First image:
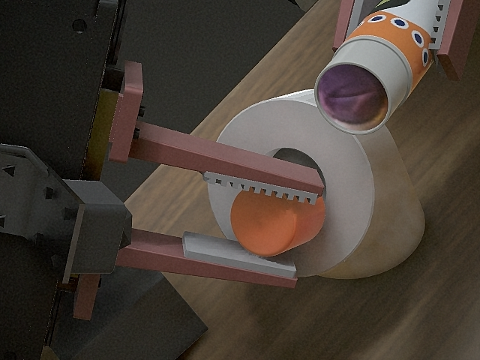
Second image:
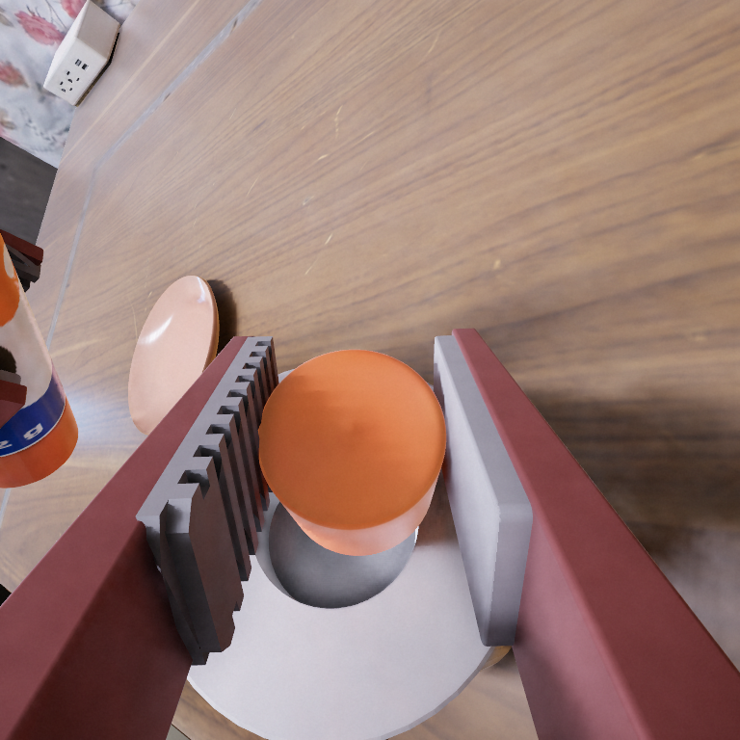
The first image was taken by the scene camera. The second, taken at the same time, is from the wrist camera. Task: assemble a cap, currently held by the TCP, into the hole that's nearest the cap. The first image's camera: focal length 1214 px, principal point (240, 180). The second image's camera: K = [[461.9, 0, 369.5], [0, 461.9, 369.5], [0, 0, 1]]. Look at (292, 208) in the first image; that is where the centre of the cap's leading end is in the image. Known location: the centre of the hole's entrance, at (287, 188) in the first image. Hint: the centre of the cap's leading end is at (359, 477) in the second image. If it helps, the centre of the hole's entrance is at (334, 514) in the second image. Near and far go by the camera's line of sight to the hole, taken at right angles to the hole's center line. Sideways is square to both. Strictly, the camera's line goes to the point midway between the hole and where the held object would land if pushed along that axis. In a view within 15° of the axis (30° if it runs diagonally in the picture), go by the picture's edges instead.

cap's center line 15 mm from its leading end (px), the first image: (273, 215)
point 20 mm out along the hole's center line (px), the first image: (265, 198)
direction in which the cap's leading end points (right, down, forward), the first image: [0.48, -0.16, 0.86]
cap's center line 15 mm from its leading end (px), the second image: (354, 450)
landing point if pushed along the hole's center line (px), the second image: (361, 484)
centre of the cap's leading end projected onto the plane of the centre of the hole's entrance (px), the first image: (296, 206)

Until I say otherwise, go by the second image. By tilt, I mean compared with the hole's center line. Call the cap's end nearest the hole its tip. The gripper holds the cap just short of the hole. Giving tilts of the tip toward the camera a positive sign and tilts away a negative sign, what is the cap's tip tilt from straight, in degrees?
-3°

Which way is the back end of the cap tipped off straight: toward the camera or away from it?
The back end is tipped toward the camera.

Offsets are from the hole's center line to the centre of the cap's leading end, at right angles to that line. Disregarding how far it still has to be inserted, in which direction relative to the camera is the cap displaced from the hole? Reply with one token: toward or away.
away

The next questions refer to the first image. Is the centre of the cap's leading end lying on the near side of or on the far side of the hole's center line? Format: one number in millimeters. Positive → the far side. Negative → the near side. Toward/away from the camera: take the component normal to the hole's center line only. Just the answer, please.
-0.5

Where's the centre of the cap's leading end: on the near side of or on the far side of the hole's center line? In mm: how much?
0.5 mm to the near side

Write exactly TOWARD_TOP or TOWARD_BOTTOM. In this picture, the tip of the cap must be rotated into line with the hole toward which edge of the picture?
TOWARD_TOP
